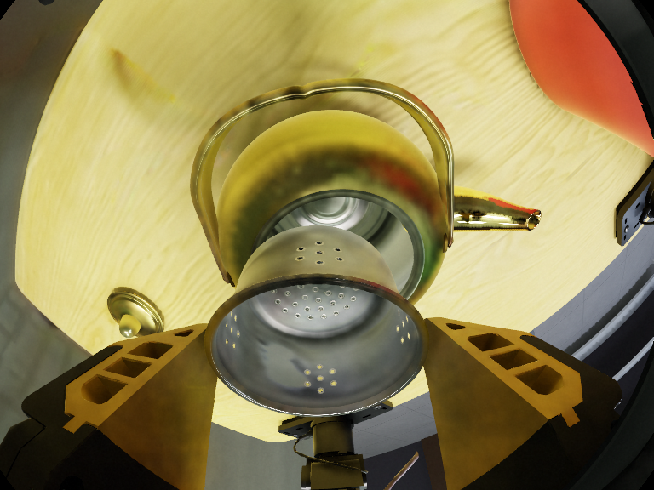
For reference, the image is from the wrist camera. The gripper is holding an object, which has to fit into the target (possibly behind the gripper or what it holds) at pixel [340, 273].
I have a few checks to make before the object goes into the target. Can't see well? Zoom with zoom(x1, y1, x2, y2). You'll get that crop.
zoom(140, 40, 540, 440)
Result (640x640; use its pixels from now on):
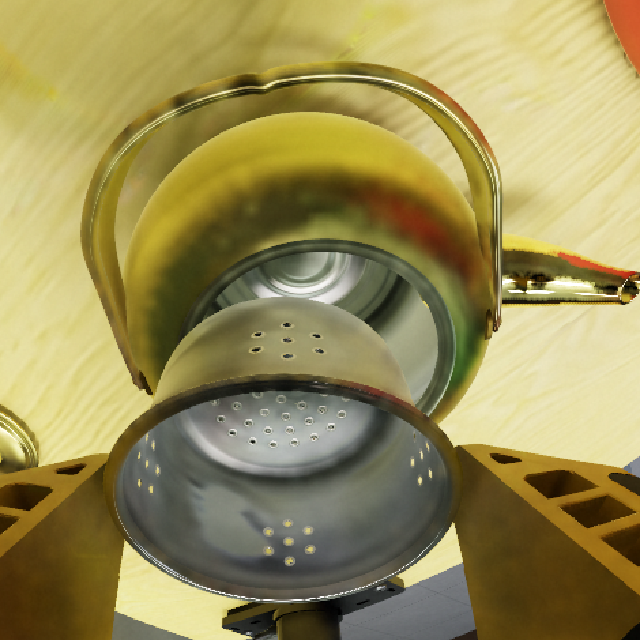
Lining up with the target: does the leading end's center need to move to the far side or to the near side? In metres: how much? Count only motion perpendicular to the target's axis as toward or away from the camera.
0.003 m to the near side
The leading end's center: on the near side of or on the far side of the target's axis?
Far side
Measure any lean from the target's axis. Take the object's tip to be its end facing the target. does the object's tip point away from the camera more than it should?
yes
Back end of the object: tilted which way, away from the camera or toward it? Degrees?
Toward the camera, 4°
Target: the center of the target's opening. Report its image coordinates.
x=321, y=373
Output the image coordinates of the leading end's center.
x=282, y=398
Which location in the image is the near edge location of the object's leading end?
x=270, y=298
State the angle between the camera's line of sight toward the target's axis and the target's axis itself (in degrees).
39
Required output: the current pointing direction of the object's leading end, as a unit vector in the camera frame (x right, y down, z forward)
[-0.05, -0.48, 0.88]
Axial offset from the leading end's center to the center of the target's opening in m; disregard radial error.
0.005 m
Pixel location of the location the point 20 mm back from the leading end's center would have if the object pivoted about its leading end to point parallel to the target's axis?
x=284, y=452
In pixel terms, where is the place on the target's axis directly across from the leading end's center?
x=323, y=385
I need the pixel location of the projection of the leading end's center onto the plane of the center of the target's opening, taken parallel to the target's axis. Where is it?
x=282, y=386
